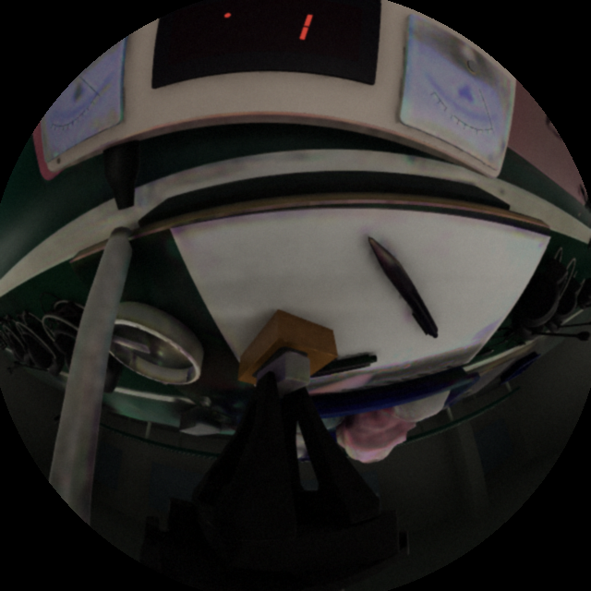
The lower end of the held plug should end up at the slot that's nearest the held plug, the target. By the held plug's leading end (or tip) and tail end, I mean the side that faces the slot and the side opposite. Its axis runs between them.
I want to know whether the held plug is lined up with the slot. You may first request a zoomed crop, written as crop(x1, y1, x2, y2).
crop(210, 260, 370, 420)
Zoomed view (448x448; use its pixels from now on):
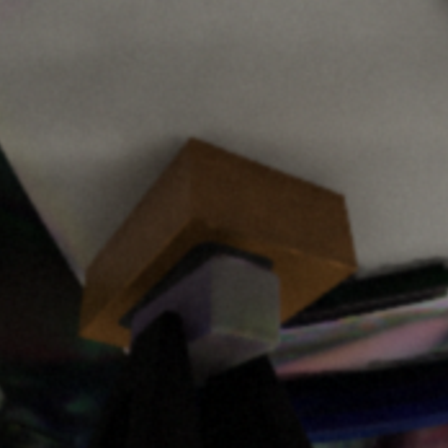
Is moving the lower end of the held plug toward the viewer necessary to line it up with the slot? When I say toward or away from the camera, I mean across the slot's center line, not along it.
No
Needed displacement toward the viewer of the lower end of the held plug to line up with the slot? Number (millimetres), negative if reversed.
-18
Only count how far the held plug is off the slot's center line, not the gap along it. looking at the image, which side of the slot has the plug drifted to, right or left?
right
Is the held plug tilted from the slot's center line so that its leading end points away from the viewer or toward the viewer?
Toward
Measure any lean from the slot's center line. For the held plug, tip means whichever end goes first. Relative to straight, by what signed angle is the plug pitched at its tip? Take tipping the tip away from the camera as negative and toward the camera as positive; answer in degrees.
+5°
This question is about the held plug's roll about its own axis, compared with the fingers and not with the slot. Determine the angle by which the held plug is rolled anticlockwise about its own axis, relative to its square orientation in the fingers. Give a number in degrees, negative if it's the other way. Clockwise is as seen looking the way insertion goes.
-1
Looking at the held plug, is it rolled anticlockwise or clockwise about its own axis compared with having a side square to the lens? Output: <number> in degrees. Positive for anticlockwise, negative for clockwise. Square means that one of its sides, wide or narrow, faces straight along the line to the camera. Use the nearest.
-28
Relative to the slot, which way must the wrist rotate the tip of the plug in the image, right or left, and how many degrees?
Left, 3 degrees
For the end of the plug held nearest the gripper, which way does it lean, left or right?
left
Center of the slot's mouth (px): [189, 297]
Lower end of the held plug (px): [199, 291]
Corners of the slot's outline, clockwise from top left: [125, 320], [199, 249], [263, 268], [181, 334]
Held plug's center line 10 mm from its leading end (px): [197, 337]
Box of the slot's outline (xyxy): [125, 249, 263, 334]
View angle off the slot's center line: 62°
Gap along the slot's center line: 8 mm
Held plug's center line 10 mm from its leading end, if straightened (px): [200, 335]
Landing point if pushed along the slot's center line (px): [199, 257]
